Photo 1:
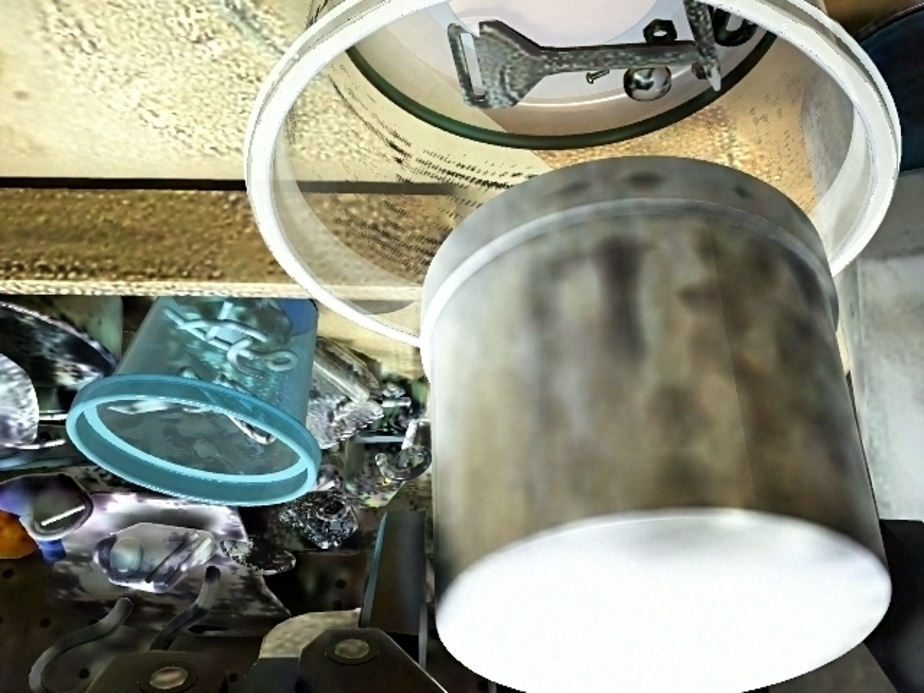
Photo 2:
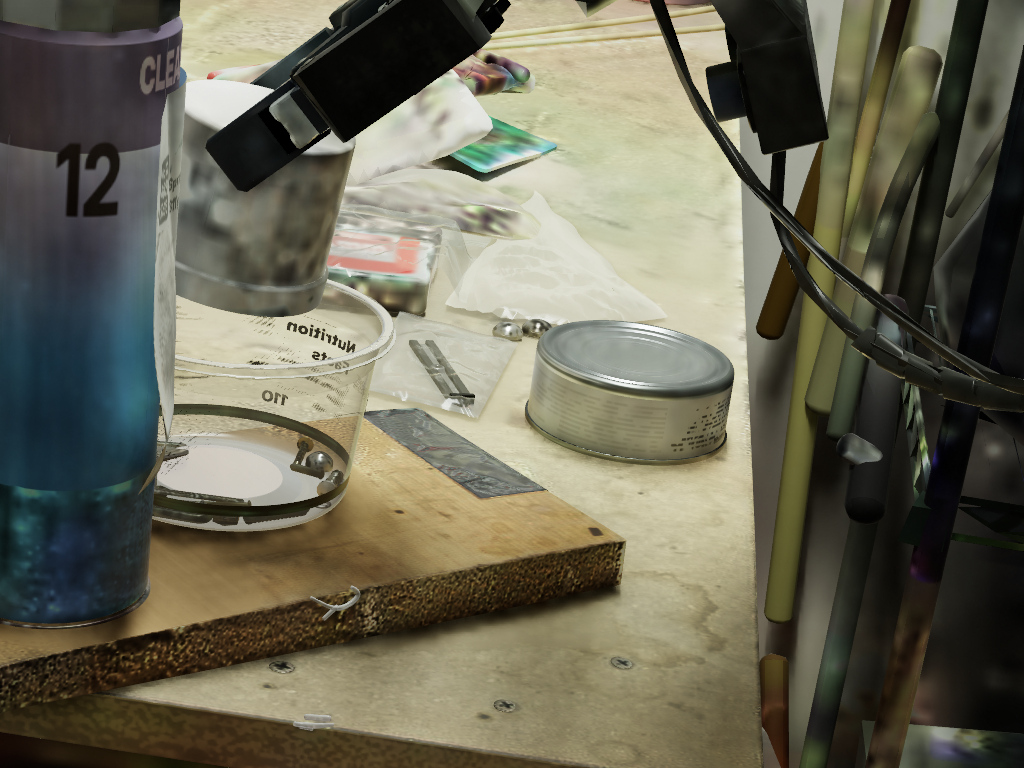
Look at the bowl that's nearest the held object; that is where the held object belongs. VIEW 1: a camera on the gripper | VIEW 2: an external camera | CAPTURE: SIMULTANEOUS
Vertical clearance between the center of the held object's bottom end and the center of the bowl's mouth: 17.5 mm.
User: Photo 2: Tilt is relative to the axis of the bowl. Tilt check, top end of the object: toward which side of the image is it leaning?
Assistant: Right
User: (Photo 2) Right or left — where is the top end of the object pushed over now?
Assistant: It is pushed over to the right.
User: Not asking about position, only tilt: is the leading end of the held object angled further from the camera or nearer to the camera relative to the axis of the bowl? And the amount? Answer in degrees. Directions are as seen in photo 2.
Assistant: further, 3 degrees
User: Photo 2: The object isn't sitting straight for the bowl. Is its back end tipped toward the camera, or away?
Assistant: Toward
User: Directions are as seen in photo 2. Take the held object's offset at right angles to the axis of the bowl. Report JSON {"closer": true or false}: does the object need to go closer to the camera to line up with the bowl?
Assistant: {"closer": false}
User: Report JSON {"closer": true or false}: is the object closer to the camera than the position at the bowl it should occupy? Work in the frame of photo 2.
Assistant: {"closer": true}
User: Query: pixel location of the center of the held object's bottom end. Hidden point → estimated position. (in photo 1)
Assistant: x=621, y=307
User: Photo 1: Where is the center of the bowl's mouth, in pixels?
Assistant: x=559, y=216
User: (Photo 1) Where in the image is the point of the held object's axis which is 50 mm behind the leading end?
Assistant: x=654, y=566
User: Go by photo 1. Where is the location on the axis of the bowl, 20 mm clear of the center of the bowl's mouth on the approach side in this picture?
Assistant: x=561, y=310
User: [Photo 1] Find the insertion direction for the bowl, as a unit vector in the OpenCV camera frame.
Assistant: [0.03, -0.87, 0.48]
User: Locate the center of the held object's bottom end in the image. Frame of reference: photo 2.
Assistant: x=223, y=271
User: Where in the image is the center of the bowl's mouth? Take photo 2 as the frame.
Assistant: x=232, y=310
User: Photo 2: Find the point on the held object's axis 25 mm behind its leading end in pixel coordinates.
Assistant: x=241, y=206
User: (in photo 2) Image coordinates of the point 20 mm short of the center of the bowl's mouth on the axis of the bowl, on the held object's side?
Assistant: x=237, y=257
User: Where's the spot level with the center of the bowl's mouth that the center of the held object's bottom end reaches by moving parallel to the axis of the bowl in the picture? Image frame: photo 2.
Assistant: x=219, y=318
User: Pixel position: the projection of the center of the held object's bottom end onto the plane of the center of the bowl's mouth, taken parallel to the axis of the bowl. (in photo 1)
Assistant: x=616, y=226
